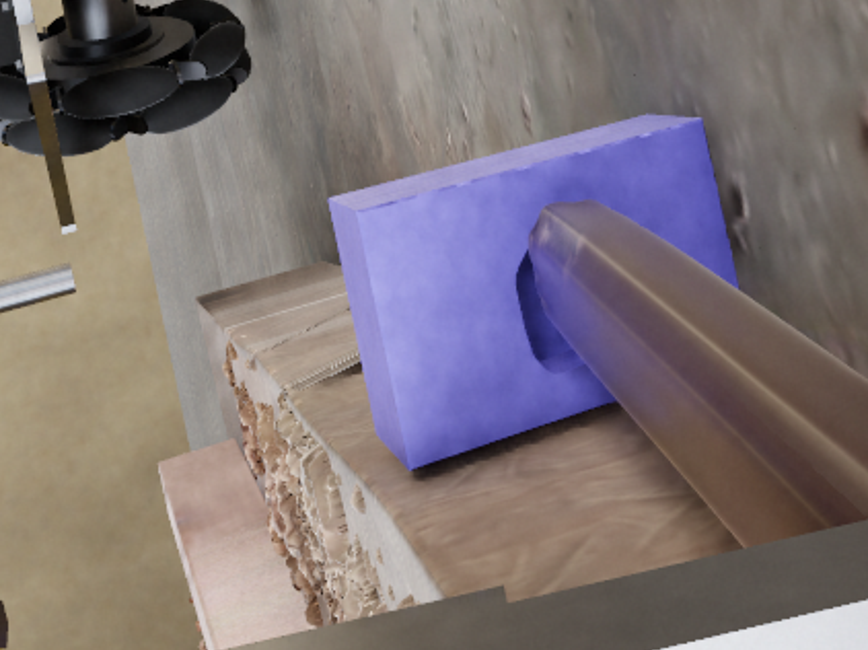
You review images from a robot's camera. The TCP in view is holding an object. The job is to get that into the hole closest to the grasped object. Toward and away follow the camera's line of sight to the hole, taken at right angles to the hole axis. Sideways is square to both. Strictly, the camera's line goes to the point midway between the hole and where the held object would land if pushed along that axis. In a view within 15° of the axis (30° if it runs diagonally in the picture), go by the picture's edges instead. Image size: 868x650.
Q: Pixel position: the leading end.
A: [577, 261]

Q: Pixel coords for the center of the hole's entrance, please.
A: [567, 299]

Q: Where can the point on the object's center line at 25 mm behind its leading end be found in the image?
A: [598, 280]

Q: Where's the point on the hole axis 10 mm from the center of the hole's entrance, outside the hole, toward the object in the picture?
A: [582, 306]

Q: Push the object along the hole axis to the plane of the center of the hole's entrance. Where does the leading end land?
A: [574, 260]

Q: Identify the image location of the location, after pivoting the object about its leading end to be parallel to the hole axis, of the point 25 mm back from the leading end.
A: [617, 275]

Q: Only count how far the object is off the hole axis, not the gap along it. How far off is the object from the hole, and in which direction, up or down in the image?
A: 9 mm up

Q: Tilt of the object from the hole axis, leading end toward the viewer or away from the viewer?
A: away

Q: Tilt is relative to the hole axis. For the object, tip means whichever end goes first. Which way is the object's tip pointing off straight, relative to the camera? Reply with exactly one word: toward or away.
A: away

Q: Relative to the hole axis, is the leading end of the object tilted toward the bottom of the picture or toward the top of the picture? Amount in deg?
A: up, 5°

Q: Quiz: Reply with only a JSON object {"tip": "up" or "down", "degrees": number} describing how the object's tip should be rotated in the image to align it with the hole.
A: {"tip": "down", "degrees": 5}

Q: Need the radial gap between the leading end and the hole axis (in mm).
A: 9 mm
